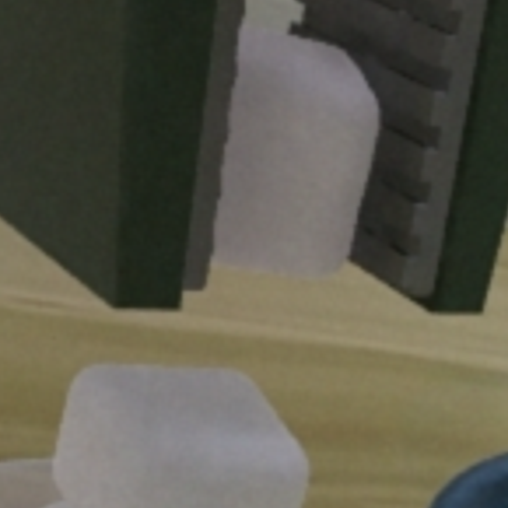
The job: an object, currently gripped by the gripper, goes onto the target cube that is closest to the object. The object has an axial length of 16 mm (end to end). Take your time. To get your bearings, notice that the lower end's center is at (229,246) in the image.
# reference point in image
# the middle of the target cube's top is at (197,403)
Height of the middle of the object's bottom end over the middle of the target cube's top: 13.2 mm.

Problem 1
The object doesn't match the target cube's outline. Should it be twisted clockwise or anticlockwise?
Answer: anticlockwise
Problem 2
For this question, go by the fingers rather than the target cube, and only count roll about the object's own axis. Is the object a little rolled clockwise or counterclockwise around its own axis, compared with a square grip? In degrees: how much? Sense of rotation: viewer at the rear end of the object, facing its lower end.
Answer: 15° clockwise
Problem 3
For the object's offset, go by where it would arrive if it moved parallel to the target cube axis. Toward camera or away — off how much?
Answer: 2.2 mm away from the camera.
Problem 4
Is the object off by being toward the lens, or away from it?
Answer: Away from the lens, 2.2 mm.
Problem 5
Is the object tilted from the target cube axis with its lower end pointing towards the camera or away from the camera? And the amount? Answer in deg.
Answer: 0°
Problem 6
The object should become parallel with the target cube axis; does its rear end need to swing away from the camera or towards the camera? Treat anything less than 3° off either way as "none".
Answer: none
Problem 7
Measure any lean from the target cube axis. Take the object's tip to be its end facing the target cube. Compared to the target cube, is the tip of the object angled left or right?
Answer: Right.
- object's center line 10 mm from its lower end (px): (254,126)
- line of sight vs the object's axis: 68°
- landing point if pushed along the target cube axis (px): (194,389)
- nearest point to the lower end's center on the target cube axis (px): (233,258)
